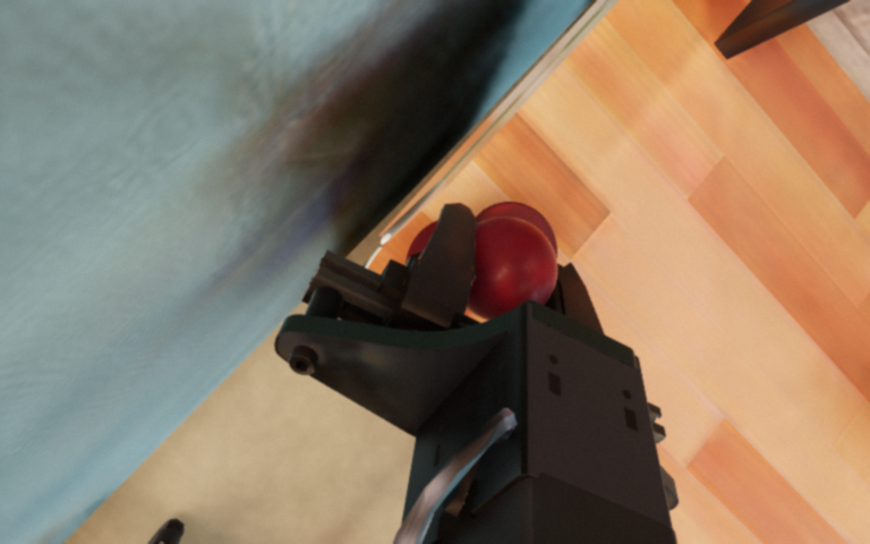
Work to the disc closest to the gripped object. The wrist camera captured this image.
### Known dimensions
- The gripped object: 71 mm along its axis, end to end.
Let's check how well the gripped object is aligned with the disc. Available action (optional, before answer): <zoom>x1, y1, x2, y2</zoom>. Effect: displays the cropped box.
<zoom>250, 110, 640, 500</zoom>
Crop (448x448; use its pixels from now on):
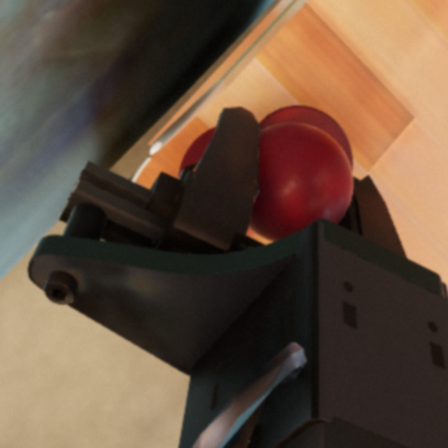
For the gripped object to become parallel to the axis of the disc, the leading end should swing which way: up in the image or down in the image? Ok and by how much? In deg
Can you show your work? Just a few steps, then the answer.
Leading end at (234, 181)
50 mm back along its center line: (285, 183)
If it were straight, that would be at (285, 184)
The difference has a component of 0.8 px up in the image
At about 3.83 px/mm, that's 0.8 / 3.83 = 0.2 mm
Its tail end leans asin(0.2 / 50) = 0° that way
So: 0 deg
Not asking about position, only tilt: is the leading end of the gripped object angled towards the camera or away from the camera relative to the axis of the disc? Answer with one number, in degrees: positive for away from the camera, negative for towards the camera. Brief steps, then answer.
If it were straight, the gripped object would be seen about 15° from end-on
It's seen about 15° from end-on
Its tail end leans 15 - 15 = 0°
So: 0
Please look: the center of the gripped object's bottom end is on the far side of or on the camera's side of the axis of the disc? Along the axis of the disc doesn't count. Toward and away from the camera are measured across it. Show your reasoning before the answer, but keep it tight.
Leading end at (234, 181), disc at (300, 163)
Gap along the axis ≈ 0.9 mm
Pushed straight on, it lands at (234, 181)
Its miss has a component of 66.1 px towards the camera
Scale that way ≈ 2.81 px/mm
Offset = 66.1 / 2.81 = 23.5 mm
So: camera's side
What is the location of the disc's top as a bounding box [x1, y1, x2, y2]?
[244, 105, 354, 221]
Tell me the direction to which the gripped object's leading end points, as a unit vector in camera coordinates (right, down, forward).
[-0.23, -0.02, 0.97]
